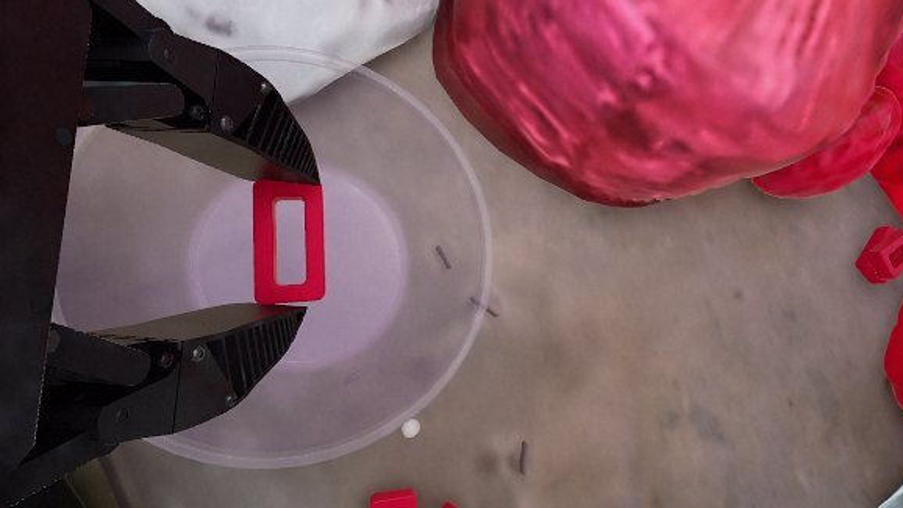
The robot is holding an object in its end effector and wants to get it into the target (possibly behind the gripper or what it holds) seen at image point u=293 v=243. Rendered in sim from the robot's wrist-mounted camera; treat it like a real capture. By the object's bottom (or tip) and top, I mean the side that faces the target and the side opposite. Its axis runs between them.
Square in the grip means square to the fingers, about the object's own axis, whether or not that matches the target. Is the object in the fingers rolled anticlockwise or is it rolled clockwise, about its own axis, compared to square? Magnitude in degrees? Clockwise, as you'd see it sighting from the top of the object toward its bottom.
7° anticlockwise

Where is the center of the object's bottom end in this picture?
(291, 242)

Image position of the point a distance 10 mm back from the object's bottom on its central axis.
(289, 240)

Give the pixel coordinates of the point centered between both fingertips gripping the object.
(284, 244)

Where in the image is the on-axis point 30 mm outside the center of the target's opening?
(281, 232)

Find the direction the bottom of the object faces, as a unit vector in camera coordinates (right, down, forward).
[-0.33, 0.10, 0.94]

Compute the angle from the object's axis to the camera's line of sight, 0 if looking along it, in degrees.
6

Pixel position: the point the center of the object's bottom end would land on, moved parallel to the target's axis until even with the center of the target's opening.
(292, 242)

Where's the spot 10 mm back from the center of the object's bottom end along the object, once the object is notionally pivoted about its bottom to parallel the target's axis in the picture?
(288, 238)
